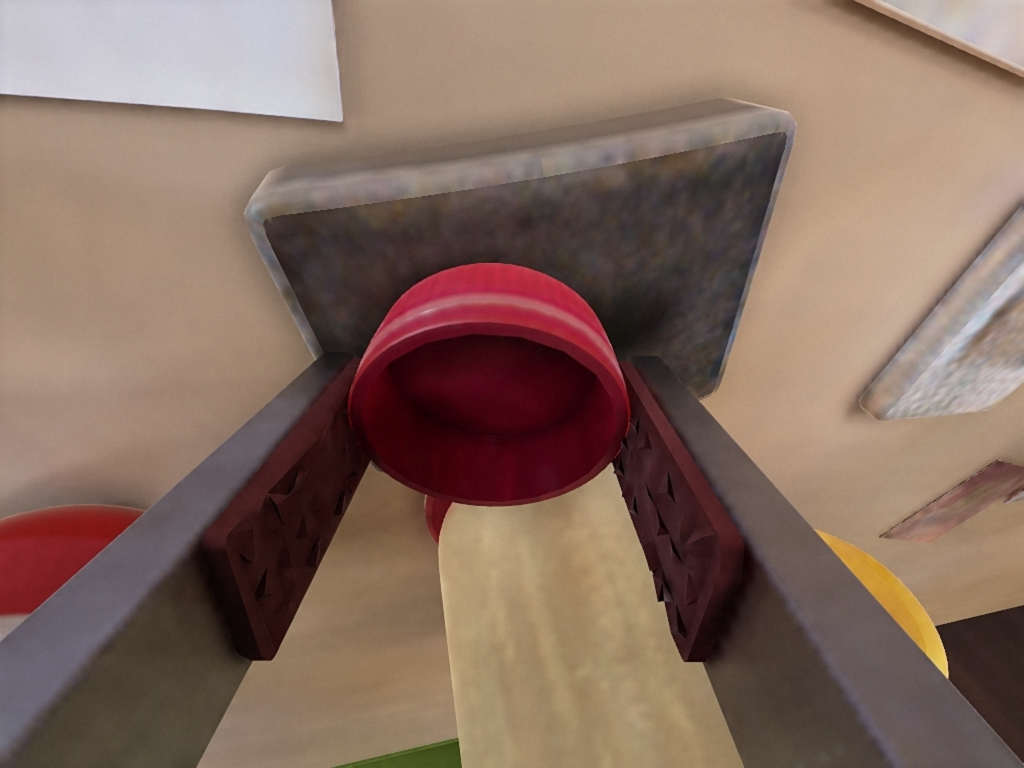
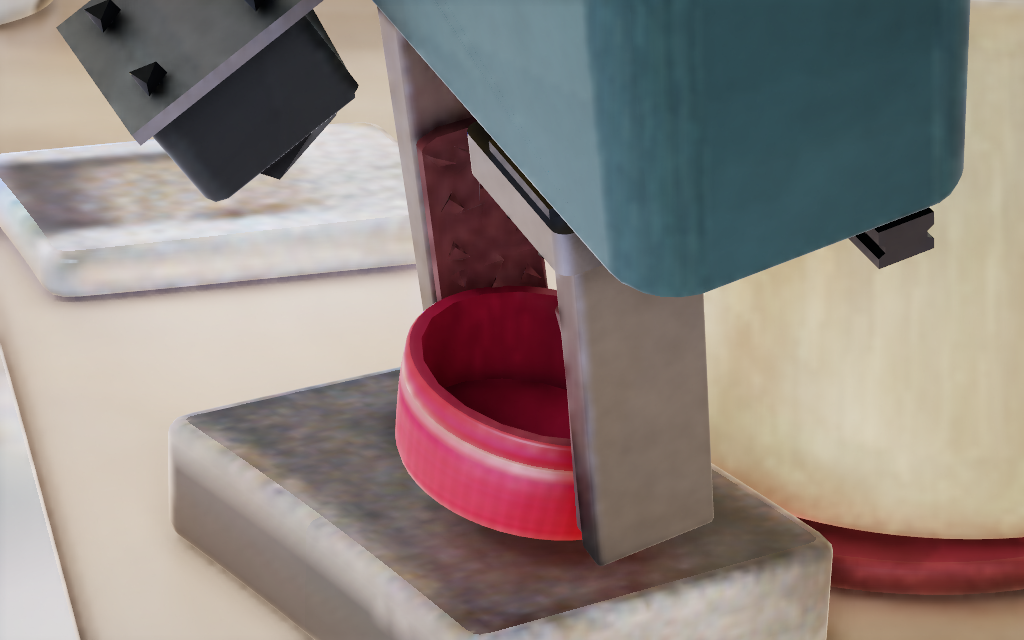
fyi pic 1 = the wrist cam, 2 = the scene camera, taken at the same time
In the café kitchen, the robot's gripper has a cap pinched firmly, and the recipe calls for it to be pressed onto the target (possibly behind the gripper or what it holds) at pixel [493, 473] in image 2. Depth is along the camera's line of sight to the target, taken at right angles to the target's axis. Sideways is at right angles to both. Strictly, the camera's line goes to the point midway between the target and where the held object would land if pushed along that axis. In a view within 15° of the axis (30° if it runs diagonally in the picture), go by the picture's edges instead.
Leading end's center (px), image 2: (529, 463)
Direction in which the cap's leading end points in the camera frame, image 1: [0.01, -0.69, 0.73]
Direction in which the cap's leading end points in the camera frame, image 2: [-0.18, 0.84, 0.52]
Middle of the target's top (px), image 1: (551, 334)
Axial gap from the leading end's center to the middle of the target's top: 7.0 mm
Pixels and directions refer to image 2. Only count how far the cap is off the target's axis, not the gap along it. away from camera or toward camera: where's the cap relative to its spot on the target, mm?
toward camera, 11.9 mm
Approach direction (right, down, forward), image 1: [-0.23, -0.63, 0.74]
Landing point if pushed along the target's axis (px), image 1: (486, 337)
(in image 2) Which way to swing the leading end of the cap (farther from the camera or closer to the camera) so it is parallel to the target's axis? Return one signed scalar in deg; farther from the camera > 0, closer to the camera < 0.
-10
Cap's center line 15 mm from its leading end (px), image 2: (548, 376)
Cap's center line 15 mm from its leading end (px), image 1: (490, 423)
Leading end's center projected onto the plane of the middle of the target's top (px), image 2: (527, 508)
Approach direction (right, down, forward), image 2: [-0.03, 0.93, 0.36]
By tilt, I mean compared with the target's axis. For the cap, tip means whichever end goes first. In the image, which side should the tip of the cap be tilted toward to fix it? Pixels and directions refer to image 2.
Right
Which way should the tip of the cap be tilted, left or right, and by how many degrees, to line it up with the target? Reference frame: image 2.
Right, 9 degrees
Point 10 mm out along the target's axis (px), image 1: (567, 364)
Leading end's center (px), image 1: (494, 359)
